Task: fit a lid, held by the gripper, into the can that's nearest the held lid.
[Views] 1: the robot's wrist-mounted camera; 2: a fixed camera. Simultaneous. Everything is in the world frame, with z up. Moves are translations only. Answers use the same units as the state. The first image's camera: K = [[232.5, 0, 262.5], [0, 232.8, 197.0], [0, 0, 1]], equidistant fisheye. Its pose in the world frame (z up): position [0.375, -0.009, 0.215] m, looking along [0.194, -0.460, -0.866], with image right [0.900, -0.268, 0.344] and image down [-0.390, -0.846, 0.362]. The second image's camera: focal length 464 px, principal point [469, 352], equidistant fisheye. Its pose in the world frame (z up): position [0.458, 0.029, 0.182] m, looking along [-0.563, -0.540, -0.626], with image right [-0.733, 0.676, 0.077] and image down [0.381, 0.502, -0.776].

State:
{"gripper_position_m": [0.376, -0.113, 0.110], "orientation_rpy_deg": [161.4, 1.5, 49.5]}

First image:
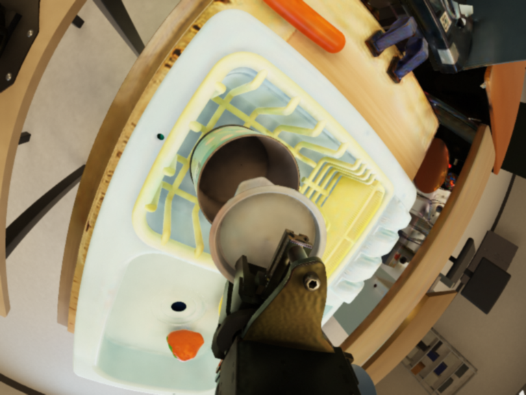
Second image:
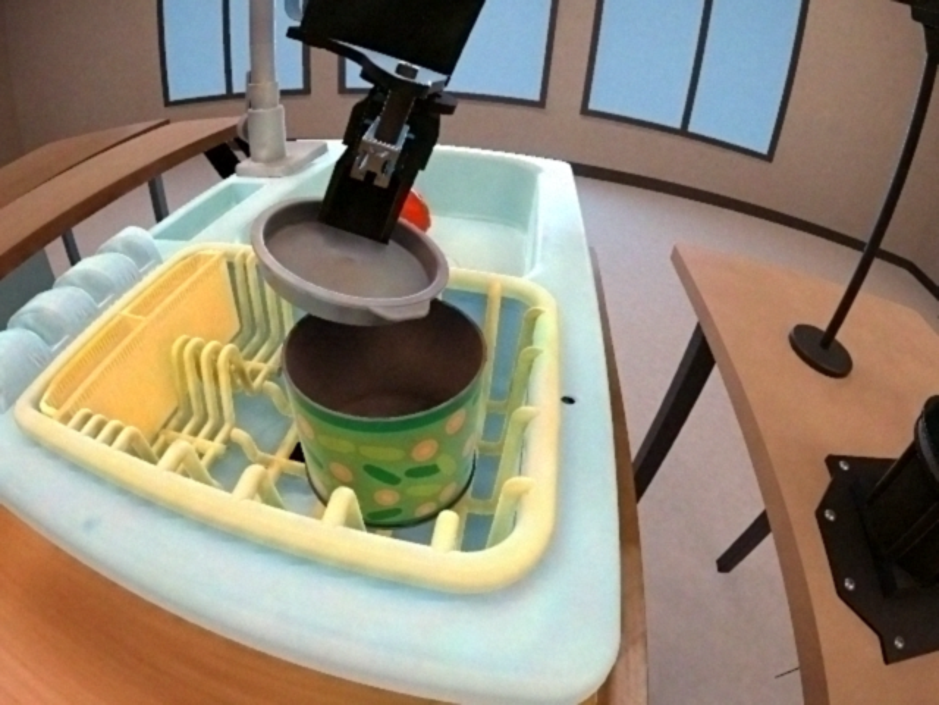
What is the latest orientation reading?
[161.4, 1.5, 49.5]
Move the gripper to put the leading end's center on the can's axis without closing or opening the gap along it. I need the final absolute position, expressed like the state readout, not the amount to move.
[0.379, -0.087, 0.110]
